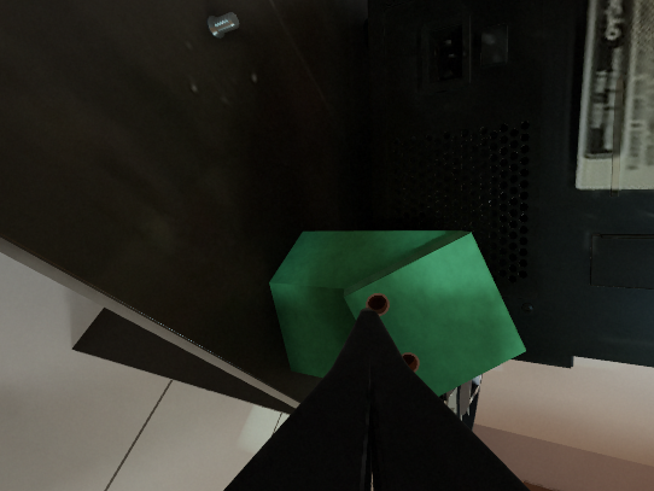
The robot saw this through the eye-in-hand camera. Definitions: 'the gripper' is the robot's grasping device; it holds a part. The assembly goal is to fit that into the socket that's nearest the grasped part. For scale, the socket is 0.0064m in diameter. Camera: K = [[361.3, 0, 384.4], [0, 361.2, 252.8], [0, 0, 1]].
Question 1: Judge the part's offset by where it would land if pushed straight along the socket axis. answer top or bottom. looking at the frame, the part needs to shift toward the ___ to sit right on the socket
top

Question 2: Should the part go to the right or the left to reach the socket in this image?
The right
